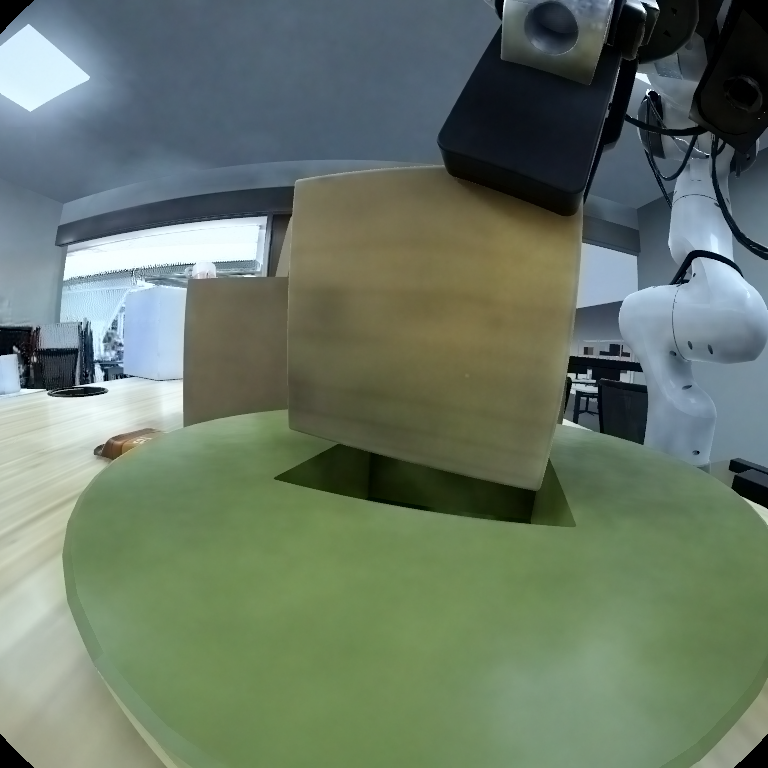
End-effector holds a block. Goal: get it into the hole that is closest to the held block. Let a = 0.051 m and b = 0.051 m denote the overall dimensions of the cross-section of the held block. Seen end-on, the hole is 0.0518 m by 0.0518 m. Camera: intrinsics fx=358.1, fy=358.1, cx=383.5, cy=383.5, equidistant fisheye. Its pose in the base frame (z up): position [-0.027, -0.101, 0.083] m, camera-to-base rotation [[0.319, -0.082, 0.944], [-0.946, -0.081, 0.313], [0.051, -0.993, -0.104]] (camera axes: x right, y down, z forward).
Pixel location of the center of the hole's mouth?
[440, 461]
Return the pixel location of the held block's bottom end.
[438, 418]
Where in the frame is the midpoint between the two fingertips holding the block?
[497, 271]
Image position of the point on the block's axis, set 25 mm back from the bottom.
[449, 314]
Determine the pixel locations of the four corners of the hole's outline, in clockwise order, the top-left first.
[271, 478], [371, 425], [543, 444], [577, 527]
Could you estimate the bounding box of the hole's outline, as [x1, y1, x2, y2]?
[271, 425, 577, 527]
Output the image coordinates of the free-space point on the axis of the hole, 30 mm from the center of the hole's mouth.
[449, 324]
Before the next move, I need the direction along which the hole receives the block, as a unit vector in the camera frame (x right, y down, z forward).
[-0.05, 0.99, 0.10]
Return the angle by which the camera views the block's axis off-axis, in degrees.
70
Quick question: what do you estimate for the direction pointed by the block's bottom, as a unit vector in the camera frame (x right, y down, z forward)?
[-0.06, 0.96, 0.27]
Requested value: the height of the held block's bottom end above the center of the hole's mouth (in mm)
8.0
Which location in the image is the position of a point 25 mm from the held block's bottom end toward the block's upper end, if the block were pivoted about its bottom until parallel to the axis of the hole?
[444, 314]
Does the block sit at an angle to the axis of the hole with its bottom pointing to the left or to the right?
left
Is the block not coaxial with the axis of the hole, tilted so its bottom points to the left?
yes
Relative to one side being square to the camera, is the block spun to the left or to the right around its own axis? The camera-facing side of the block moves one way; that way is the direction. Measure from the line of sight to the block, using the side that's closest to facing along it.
left
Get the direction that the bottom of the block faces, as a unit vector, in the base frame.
[0.16, 0.07, -0.99]
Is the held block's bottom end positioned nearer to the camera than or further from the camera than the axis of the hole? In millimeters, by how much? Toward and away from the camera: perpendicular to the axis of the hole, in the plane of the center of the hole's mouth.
9.3 mm further
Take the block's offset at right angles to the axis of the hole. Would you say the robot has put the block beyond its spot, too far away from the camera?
Yes
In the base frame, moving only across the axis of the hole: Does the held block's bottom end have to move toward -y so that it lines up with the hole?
yes
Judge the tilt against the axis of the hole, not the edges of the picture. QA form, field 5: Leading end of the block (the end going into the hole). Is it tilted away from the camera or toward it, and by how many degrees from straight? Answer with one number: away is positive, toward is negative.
10°
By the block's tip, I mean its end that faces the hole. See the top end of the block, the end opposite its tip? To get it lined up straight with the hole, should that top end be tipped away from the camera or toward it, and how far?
Away from the camera, 10 degrees.
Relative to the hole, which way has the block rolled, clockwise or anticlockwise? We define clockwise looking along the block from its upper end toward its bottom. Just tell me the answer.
clockwise
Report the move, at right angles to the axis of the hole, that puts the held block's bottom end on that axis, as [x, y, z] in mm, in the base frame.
[-9.0, -2.7, 0.0]
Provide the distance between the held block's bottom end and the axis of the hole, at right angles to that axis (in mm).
9.4
